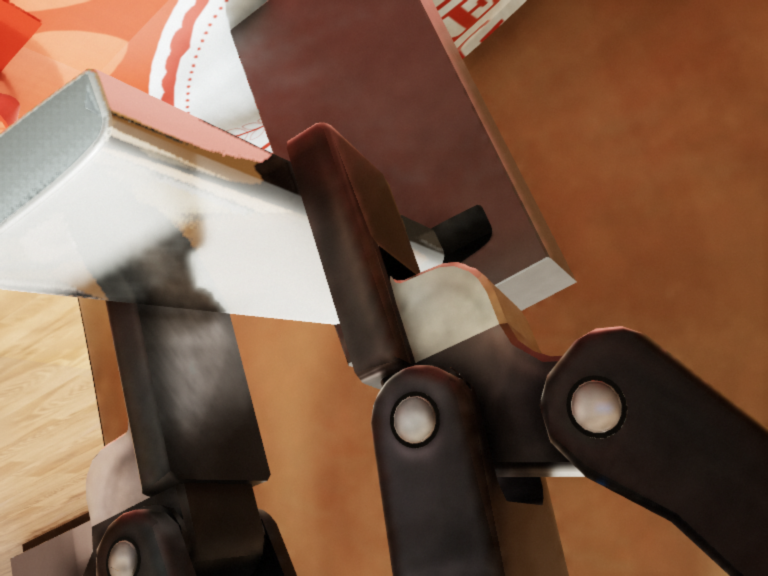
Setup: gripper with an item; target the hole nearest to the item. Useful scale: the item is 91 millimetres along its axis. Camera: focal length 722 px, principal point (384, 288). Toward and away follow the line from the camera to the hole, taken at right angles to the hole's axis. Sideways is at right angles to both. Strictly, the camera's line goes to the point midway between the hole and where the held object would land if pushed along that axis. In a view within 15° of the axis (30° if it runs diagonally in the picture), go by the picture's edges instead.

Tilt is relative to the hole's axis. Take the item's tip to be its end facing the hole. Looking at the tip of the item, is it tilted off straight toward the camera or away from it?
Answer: Away
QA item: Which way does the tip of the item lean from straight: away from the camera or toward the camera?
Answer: The tip leans 6° away from the camera.
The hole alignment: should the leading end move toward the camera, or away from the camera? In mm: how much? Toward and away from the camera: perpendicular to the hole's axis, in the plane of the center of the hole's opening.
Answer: toward, 1.9 mm
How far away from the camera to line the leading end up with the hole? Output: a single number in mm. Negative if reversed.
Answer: -1.9
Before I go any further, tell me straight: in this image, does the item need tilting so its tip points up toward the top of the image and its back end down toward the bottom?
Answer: No
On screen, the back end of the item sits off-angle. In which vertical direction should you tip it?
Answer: Up
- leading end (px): (380, 280)
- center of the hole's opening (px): (427, 255)
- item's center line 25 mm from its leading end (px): (323, 265)
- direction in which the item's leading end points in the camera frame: [0.42, 0.10, 0.90]
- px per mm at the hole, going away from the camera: 3.9
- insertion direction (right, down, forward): [0.46, 0.20, 0.87]
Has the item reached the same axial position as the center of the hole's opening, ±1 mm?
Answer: no
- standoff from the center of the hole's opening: 10.1 mm
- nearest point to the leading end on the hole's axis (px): (407, 244)
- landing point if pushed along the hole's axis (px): (401, 289)
